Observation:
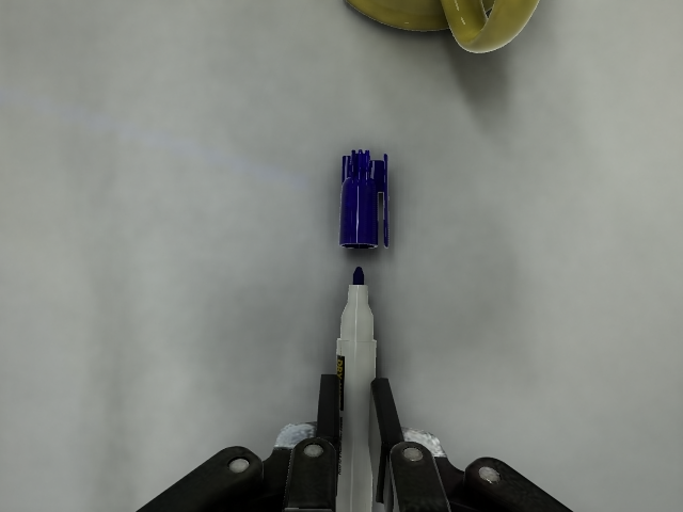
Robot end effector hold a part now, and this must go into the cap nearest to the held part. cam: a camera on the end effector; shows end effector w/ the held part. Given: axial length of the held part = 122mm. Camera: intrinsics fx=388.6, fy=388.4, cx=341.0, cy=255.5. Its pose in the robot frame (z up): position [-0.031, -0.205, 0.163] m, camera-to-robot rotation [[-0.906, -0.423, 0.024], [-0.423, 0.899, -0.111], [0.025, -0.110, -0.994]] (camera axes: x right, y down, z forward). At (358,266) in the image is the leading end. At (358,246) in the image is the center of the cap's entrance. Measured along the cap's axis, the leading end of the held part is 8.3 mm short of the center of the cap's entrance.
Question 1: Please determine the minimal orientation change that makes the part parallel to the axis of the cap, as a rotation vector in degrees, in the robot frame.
[-1, 0, 0]
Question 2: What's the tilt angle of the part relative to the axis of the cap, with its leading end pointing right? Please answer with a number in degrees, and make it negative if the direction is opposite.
0
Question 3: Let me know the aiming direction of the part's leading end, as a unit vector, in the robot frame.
[0.39, -0.92, -0.01]
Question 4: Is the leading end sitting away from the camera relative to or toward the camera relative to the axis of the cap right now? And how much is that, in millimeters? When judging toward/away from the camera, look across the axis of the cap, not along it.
Can't tell exactly from this view: somewhere between 14 mm toward and 0 mm. A closer look or another angle would help.
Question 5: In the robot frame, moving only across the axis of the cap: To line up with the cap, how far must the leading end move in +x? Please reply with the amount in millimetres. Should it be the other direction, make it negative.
0
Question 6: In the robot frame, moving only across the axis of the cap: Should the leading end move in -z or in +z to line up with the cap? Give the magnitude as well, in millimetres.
Hard to tell from this view: probably between 12 mm -z and 1 mm +z. A closer look or another angle would help.
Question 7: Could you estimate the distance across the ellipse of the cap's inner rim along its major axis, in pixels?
33 px
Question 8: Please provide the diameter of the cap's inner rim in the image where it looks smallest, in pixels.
4 px
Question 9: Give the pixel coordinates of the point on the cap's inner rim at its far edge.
(358,248)
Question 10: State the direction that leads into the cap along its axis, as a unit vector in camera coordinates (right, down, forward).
[0.03, -0.99, 0.11]
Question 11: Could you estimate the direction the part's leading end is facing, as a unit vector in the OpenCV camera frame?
[0.04, -0.99, 0.12]
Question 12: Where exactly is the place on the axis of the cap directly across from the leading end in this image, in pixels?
(357,266)
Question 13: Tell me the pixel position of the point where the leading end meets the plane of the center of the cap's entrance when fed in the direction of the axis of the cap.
(359,245)
